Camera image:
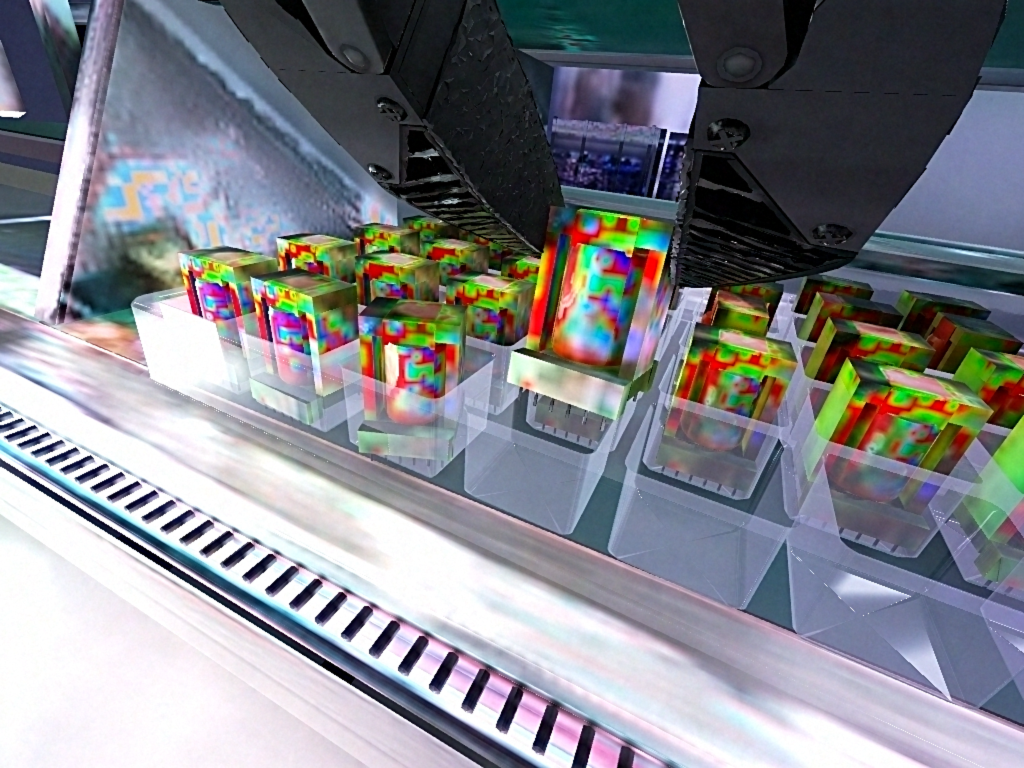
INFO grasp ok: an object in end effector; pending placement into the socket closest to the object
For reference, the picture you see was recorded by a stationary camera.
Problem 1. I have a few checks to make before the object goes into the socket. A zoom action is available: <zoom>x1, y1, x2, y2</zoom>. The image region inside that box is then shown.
<zoom>260, 150, 670, 560</zoom>
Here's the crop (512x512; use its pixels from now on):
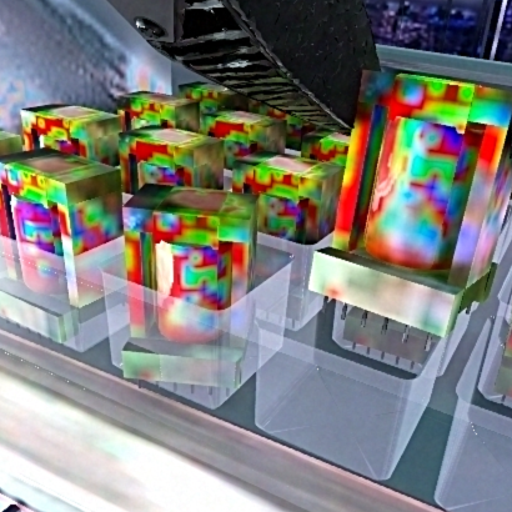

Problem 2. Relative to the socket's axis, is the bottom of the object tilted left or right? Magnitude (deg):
Left, 2°

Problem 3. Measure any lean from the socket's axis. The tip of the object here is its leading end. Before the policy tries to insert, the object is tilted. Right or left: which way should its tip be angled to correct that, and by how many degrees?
Right, 2 degrees

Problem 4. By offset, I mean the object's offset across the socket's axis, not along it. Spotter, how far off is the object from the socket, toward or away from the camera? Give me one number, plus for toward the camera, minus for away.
+3.3 mm

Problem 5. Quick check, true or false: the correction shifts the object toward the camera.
False

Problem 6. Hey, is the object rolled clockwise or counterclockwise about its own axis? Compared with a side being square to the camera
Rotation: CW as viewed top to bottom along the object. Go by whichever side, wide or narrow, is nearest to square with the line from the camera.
Clockwise

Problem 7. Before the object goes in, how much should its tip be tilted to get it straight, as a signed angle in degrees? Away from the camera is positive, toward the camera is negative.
+9°

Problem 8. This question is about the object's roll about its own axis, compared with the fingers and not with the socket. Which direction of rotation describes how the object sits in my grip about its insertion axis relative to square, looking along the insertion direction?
Clockwise

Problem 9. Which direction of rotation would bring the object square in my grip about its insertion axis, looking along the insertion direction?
Counterclockwise

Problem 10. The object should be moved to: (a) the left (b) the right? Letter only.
a

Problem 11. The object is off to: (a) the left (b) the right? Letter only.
b

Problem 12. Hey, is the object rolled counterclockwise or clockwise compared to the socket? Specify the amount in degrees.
Clockwise, 6°

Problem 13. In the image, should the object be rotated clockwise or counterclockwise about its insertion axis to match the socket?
counterclockwise
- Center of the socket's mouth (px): (361, 313)
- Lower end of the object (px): (399, 312)
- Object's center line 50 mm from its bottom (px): (448, 94)
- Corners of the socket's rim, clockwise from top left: (249, 323), (323, 263), (460, 304), (414, 383)
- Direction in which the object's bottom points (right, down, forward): [-0.16, 0.93, 0.34]
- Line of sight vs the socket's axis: 60°
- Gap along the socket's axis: 3.8 mm
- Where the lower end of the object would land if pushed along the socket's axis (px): (396, 326)
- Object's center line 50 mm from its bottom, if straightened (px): (441, 95)
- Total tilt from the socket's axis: 9°
